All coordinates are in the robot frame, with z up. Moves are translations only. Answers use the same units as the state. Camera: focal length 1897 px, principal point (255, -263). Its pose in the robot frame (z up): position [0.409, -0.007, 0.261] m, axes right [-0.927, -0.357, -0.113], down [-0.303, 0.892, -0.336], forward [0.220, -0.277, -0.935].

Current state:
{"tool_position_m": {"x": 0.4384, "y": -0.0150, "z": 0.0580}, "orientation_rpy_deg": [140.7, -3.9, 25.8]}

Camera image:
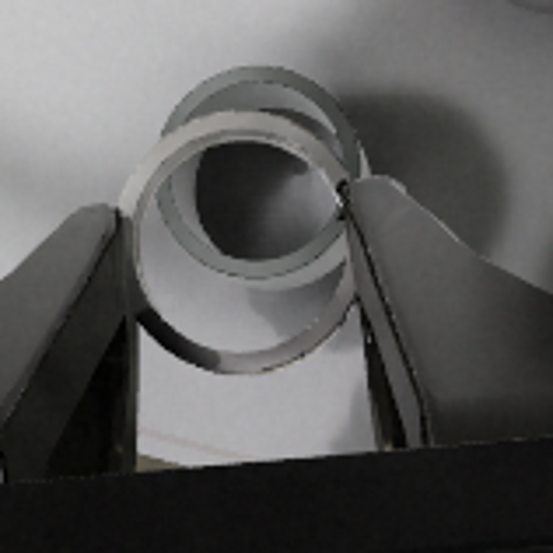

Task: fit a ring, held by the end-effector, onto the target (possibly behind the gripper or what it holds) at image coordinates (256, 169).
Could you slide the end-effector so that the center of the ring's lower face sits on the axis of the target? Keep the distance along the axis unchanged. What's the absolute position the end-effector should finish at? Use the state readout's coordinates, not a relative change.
{"x": 0.4448, "y": -0.0252, "z": 0.0580}
